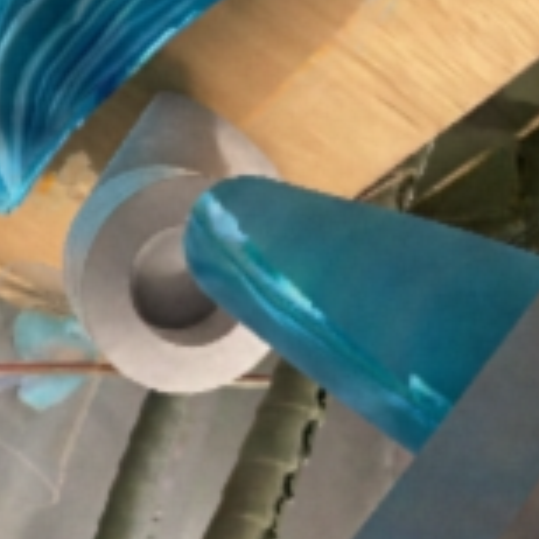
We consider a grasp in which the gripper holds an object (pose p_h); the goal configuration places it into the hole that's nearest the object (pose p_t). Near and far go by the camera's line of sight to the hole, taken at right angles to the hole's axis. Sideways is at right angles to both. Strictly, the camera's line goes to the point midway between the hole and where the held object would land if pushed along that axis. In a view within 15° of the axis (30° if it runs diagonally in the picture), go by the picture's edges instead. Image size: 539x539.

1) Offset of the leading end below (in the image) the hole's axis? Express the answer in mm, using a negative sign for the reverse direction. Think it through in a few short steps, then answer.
Leading end at x=250, y=243, hole at x=191, y=286
Gap along the axis ≈ 55.1 mm
Pushed straight in, it lands at x=194, y=219
Its miss has a component of 60.2 px toward the top of the picture
Scale that way ≈ 3.18 px/mm
Offset = 60.2 / 3.18 = 18.9 mm
So: -18.9
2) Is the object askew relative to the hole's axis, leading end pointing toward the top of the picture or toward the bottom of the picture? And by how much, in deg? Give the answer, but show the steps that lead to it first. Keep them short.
Leading end at x=250, y=243
50 mm back along its center line: x=320, y=279
If it were straight, that would be at x=324, y=276
The difference has a component of 4.5 px toward the bottom of the picture
At about 4.66 px/mm, that's 4.5 / 4.66 = 1.0 mm
Its rear end leans asin(1.0 / 50) = 1° that way, so its leading end points toward the top of the picture
So: Up, 1°
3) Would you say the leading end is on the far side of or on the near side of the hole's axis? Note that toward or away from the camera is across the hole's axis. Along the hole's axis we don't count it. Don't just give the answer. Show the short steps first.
Leading end at x=250, y=243, hole at x=191, y=286
Gap along the axis ≈ 55.1 mm
Pushed straight in, it lands at x=194, y=219
Its miss has a component of 29.7 px to the near side
Scale that way ≈ 3.0 px/mm
Offset = 29.7 / 3.0 = 9.9 mm
So: Near side
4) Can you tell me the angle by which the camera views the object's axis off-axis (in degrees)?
20°
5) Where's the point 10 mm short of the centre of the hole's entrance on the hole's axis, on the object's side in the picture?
x=199, y=292
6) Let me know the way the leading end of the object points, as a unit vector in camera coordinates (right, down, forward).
[-0.46, -0.21, 0.86]
